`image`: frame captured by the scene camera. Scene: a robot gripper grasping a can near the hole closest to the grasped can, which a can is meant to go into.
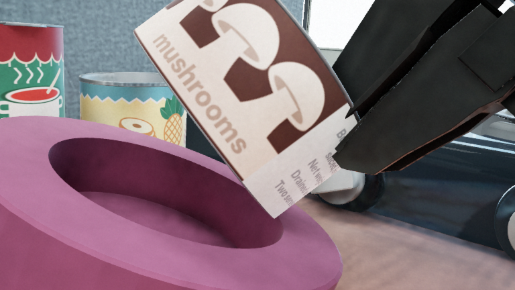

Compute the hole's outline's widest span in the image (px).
247
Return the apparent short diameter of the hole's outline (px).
77
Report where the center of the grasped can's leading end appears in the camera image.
(204, 127)
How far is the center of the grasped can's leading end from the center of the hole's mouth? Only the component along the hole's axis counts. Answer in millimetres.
18.1 mm
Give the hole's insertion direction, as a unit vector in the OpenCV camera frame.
[-0.38, 0.91, 0.16]
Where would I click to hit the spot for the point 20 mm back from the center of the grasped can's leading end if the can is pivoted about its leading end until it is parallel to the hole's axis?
(229, 62)
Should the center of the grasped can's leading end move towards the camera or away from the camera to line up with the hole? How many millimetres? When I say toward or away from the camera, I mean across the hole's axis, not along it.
4.6 mm towards
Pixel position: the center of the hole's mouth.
(173, 185)
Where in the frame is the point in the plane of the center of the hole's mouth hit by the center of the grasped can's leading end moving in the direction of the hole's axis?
(182, 183)
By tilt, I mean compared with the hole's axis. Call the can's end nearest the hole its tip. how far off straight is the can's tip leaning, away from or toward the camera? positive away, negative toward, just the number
-6.5°
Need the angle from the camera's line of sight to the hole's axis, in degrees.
72.4
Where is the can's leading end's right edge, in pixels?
(271, 215)
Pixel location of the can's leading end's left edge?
(132, 34)
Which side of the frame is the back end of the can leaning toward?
Right
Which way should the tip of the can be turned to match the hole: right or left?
Right
